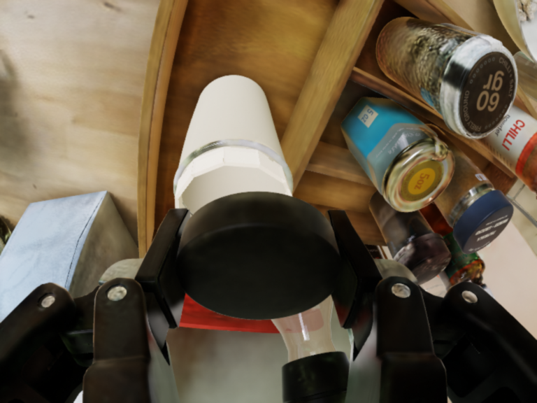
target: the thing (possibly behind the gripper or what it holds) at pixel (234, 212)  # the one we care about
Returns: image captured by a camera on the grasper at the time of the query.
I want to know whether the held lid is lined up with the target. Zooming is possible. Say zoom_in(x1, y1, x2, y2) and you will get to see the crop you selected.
zoom_in(130, 80, 410, 360)
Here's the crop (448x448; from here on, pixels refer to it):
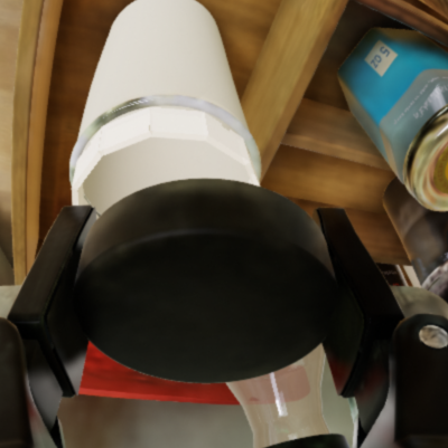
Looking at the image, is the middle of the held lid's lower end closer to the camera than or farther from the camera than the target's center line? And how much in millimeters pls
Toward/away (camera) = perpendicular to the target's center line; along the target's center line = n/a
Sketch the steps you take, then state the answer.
Leading end at [205, 274], target at [167, 212]
Gap along the axis ≈ 17.0 mm
Pushed straight on, it lands at [197, 216]
Its miss has a component of 7.0 px farther from the camera
Scale that way ≈ 3.08 px/mm
Offset = 7.0 / 3.08 = 2.3 mm
Answer: Farther, 2.3 mm
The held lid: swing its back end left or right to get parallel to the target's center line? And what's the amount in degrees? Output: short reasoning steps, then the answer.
Leading end at [205, 274]
10 mm back along its center line: [205, 313]
If it were straight, that would be at [211, 315]
The difference has a component of 5.0 px left
At about 5.24 px/mm, that's 5.0 / 5.24 = 1.0 mm
Its back end leans asin(1.0 / 10) = 6° that way, so its leading end points right
Answer: Right, 6°
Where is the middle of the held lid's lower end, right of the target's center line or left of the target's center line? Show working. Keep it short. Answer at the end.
Leading end at [205, 274], target at [167, 212]
Gap along the axis ≈ 17.0 mm
Pushed straight on, it lands at [197, 216]
Its miss has a component of 29.3 px right
Scale that way ≈ 4.32 px/mm
Offset = 29.3 / 4.32 = 6.8 mm
Answer: Right
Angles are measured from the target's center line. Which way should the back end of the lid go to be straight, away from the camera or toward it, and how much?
Away from the camera, 3 degrees.
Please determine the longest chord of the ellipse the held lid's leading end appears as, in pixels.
245 px
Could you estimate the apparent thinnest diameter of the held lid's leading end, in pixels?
161 px
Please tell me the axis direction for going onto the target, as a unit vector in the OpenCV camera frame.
[-0.13, -0.66, 0.74]
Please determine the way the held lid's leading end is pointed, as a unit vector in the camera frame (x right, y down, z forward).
[-0.04, -0.63, 0.78]
